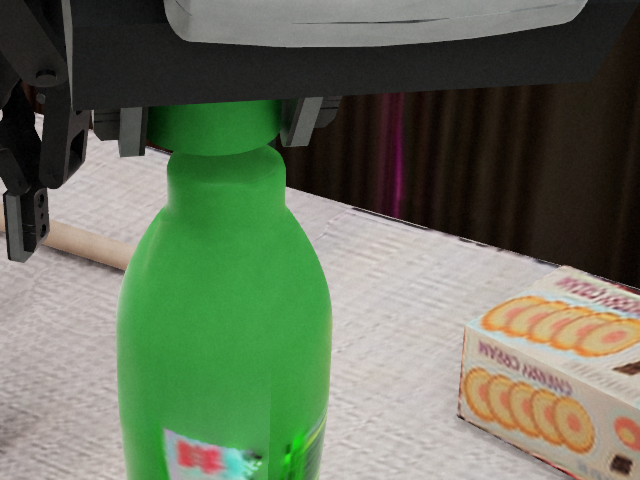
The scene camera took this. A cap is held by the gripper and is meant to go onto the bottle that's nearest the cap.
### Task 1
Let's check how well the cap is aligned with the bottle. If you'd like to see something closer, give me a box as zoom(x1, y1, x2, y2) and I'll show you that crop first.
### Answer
zoom(60, 30, 320, 290)
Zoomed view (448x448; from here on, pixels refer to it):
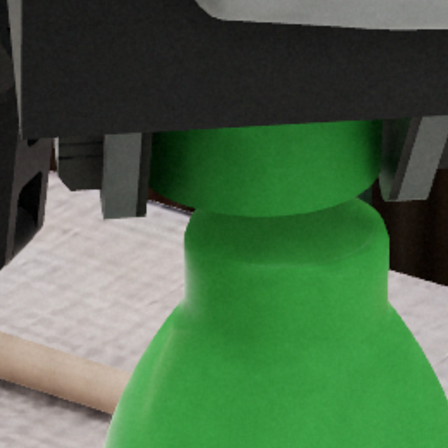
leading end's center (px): [258, 160]
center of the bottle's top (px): [287, 225]
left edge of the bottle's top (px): [185, 224]
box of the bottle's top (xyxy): [186, 182, 386, 272]
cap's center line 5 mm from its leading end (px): [258, 132]
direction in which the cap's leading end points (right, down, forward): [-0.04, 0.86, 0.51]
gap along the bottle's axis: 11.3 mm
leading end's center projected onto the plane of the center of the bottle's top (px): [258, 222]
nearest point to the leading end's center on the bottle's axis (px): [288, 163]

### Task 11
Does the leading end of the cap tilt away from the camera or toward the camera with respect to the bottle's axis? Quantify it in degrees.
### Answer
1° away

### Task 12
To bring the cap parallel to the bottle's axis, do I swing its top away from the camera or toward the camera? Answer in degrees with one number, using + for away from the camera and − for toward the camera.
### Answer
1
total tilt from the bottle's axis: 1°
